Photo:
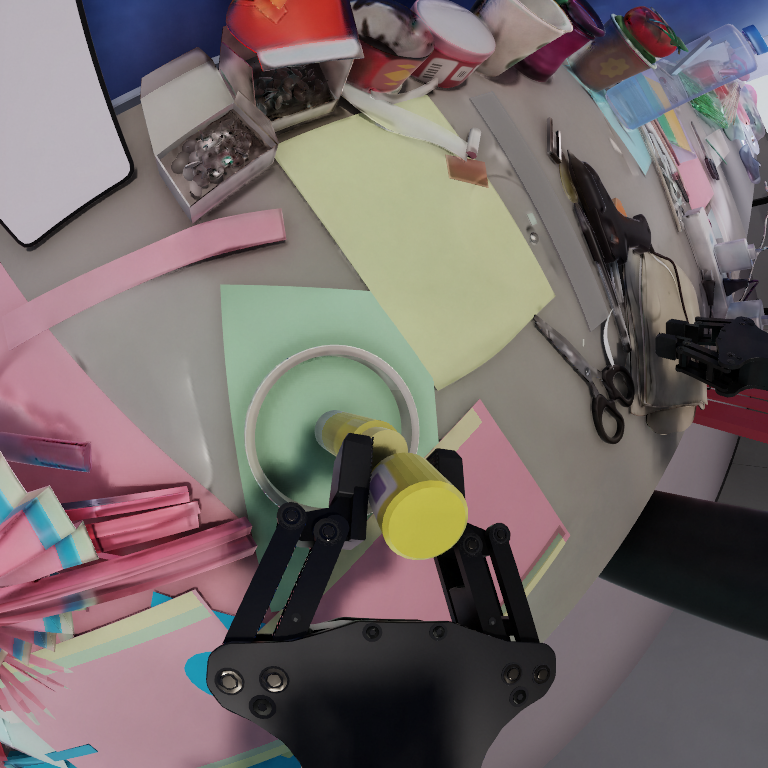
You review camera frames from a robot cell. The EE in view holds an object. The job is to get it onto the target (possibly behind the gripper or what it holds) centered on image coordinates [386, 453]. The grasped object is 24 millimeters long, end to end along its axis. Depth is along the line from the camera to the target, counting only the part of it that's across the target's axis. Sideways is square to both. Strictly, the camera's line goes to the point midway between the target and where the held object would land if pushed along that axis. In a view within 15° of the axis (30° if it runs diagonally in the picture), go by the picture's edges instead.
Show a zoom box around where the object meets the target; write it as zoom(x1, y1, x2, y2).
zoom(290, 370, 490, 570)
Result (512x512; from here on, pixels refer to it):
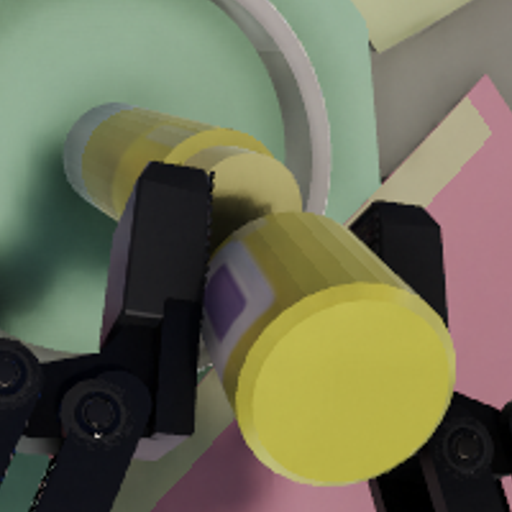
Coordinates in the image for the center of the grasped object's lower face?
[287, 300]
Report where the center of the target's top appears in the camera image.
[247, 213]
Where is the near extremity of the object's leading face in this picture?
[208, 259]
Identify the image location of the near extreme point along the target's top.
[196, 186]
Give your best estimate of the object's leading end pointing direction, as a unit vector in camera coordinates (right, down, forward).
[-0.20, -0.10, 0.97]
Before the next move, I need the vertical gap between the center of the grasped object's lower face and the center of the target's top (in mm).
22 mm
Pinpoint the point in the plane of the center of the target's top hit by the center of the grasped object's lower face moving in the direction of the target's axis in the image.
[213, 257]
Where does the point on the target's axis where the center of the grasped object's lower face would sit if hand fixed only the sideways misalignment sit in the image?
[326, 246]
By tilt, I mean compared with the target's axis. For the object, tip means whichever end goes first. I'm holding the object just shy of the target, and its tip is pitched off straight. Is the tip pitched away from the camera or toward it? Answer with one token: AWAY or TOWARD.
AWAY
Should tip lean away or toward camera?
toward
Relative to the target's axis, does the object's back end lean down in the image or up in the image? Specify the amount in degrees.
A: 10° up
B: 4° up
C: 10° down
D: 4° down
C
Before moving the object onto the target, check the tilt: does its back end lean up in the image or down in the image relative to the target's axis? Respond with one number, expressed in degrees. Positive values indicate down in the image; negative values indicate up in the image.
10
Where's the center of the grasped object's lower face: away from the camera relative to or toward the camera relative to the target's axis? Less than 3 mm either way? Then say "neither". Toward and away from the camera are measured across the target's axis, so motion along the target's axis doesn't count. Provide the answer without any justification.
neither
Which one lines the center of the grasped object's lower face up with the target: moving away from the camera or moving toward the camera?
Away
